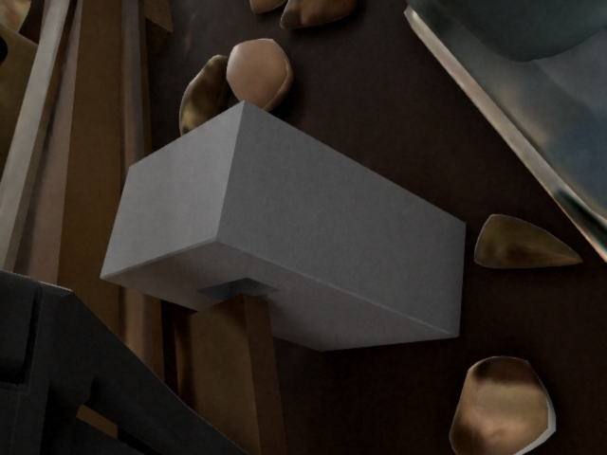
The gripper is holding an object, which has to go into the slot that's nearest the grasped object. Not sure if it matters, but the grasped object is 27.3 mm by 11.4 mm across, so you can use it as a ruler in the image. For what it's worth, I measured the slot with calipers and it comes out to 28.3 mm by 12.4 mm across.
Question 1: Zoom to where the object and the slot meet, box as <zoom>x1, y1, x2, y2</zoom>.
<zoom>120, 185, 390, 455</zoom>
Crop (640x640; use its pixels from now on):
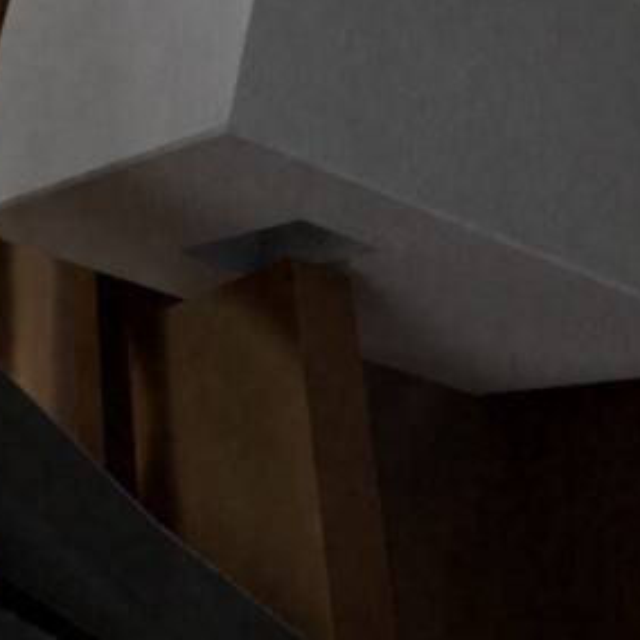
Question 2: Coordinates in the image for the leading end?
(237,300)
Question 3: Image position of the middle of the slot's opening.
(275,250)
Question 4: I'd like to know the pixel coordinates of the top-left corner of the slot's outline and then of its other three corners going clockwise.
(174,251), (301,219), (383,250), (252,278)
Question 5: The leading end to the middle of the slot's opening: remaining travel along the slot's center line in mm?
6 mm
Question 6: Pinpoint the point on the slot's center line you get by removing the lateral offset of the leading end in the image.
(266,297)
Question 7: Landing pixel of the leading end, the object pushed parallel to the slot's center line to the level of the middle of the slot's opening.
(246,254)
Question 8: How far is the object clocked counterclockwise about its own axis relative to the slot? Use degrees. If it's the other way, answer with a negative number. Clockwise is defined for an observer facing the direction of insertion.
-14
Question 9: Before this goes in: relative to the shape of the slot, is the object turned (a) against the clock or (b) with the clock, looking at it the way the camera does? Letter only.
b
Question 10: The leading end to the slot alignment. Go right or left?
Right
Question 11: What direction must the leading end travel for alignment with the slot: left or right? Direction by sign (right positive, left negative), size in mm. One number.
3
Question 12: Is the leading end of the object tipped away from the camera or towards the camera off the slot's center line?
Away
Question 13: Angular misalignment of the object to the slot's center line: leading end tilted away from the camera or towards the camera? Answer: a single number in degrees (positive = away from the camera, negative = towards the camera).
7
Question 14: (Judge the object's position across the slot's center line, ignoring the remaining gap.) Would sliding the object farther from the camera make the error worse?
Yes
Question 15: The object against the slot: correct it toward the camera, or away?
toward the camera
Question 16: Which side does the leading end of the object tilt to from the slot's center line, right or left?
Left
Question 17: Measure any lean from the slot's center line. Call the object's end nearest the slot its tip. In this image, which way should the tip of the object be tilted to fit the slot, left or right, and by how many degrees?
Right, 16 degrees
